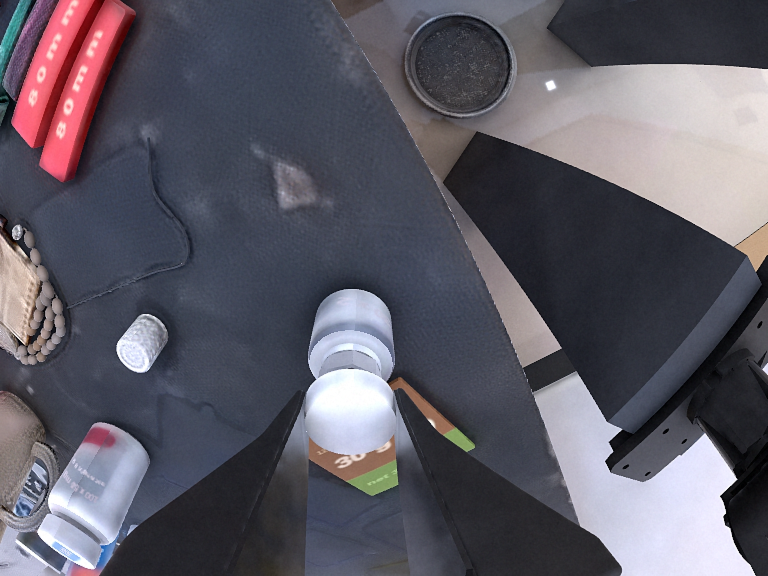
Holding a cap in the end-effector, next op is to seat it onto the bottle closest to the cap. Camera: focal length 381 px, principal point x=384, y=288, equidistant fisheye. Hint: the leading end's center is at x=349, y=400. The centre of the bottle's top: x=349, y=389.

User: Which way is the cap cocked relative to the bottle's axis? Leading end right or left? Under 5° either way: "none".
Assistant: none
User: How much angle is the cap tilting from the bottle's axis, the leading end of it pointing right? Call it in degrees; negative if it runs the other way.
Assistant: -3
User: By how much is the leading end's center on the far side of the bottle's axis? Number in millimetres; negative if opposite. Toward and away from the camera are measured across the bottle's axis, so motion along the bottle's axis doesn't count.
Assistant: -5.2
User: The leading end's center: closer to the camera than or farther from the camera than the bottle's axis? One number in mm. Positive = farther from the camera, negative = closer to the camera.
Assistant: -5.2
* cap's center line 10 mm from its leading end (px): x=350, y=423
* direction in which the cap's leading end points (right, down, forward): [-0.08, -0.44, 0.90]
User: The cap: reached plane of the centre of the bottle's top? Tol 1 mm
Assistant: no
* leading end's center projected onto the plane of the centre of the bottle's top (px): x=351, y=377
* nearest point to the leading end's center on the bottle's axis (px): x=347, y=411
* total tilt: 4°
